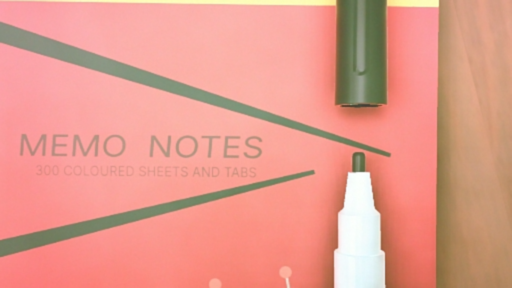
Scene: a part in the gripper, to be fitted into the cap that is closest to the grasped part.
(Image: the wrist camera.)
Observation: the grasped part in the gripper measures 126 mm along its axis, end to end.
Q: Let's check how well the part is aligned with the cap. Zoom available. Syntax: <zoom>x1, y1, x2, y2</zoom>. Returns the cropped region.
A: <zoom>250, 80, 420, 250</zoom>
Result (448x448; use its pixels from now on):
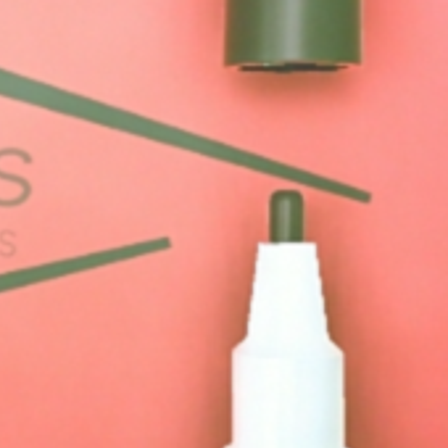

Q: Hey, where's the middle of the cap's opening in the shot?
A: [292, 68]

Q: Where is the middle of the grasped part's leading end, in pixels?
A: [286, 189]

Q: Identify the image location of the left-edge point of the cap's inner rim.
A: [235, 68]

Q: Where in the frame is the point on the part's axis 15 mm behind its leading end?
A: [287, 324]

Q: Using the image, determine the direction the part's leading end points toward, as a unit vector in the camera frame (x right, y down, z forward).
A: [0.00, -1.00, 0.01]

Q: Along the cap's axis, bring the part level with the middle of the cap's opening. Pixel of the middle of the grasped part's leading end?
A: [287, 69]

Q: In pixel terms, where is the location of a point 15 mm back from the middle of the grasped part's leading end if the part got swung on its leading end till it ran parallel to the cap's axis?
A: [285, 324]

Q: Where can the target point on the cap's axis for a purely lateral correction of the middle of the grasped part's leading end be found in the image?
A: [291, 189]

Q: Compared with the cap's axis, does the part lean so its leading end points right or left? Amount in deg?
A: 1° left

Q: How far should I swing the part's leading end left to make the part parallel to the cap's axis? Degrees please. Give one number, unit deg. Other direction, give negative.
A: -1

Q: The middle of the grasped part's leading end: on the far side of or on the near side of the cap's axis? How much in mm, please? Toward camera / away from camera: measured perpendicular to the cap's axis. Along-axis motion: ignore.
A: Hard to tell from this view: somewhere between 10 mm to the near side and 6 mm to the far side. A closer look or another angle would help.
